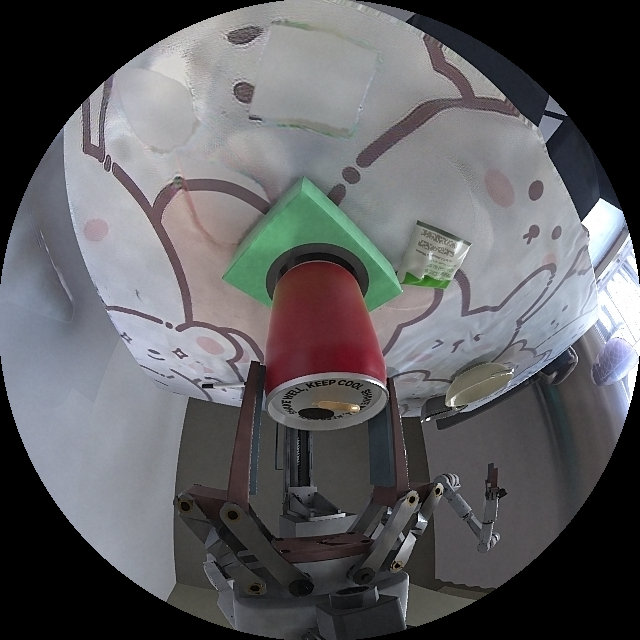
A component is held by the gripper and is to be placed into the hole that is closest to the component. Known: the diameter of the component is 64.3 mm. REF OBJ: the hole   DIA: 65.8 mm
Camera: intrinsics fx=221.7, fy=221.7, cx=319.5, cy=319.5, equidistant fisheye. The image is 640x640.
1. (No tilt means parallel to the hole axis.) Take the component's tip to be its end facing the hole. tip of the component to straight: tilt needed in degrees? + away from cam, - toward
-8.0°
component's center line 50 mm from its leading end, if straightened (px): (318, 356)
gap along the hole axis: 11 mm
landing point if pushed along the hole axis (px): (316, 287)
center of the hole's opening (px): (317, 287)
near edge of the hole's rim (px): (316, 252)

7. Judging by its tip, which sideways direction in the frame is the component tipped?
Left

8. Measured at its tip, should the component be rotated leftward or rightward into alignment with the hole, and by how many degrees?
Rightward, 2.5°
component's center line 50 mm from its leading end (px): (321, 349)
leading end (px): (316, 297)
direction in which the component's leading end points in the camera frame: [-0.07, -0.67, 0.74]
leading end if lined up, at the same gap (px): (317, 297)
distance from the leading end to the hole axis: 1 mm
